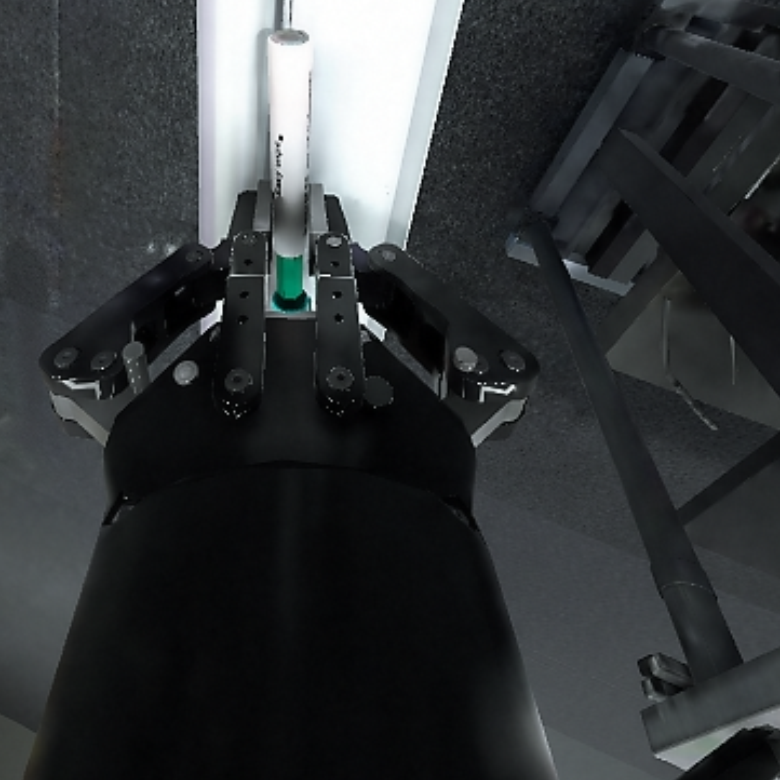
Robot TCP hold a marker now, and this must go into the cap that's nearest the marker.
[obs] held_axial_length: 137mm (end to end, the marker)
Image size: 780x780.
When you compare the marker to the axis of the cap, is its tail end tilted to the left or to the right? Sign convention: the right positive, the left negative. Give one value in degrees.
0
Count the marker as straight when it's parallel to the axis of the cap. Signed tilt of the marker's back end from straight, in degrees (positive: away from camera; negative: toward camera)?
-9°
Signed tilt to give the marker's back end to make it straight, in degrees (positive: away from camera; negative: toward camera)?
+9°
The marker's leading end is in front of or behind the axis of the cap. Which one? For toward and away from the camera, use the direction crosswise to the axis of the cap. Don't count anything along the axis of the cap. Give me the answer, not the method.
behind
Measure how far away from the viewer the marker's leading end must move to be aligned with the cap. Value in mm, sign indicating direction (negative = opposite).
-4
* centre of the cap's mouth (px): (290, 298)
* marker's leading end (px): (289, 288)
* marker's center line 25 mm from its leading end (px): (289, 254)
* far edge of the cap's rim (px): (290, 287)
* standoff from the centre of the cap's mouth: 3 mm
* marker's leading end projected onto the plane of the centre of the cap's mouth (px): (289, 292)
